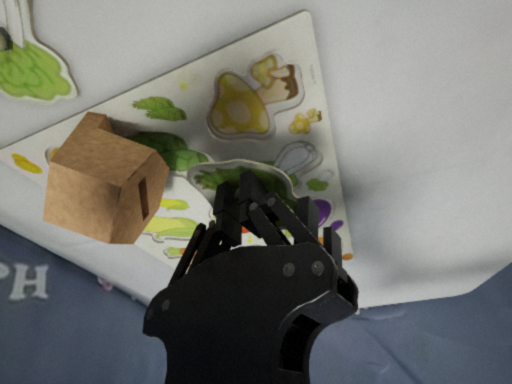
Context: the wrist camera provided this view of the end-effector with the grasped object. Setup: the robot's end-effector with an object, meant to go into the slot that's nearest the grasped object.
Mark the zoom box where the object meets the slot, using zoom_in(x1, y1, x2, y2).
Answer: zoom_in(100, 40, 320, 260)
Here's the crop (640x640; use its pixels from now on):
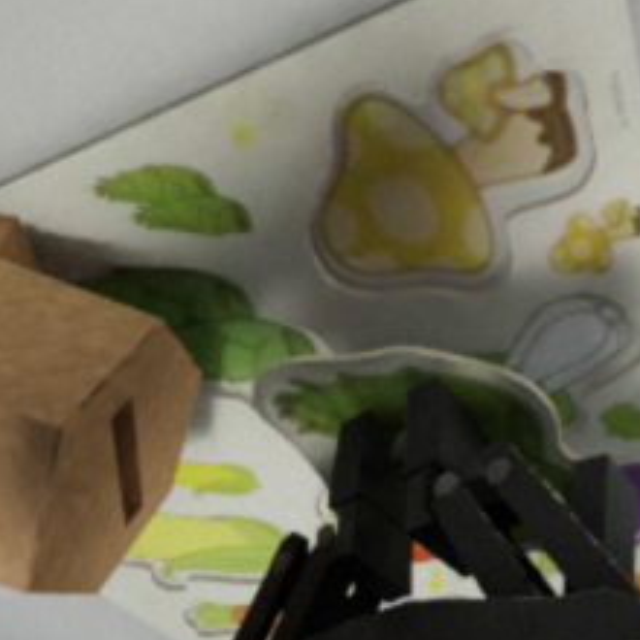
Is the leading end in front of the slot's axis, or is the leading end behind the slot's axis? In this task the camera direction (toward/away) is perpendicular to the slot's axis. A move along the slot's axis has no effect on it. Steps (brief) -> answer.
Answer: Leading end at [255, 386], slot at [128, 466]
Gap along the axis ≈ 19.5 mm
Pushed straight in, it lands at [166, 353]
Its miss has a component of 8.9 px toward the viewer
Scale that way ≈ 1.91 px/mm
Offset = 8.9 / 1.91 = 4.7 mm
Final answer: In front
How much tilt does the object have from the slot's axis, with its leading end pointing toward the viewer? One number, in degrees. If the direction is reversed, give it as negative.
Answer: -2
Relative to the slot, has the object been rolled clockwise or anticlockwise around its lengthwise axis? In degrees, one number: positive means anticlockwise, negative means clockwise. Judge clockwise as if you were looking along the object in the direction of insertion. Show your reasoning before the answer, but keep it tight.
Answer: Across its leading end, its midline runs from [251, 405] to [258, 367]
Matched to the slot, that would run from [254, 402] to [256, 370]
So it's rolled about 14° clockwise
Final answer: -14
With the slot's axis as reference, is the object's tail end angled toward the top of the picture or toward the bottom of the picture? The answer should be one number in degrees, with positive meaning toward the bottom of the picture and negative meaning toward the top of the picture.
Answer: +1
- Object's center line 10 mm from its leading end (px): [299, 404]
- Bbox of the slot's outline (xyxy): [111, 394, 143, 528]
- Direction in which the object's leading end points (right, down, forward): [-0.93, -0.37, 0.02]
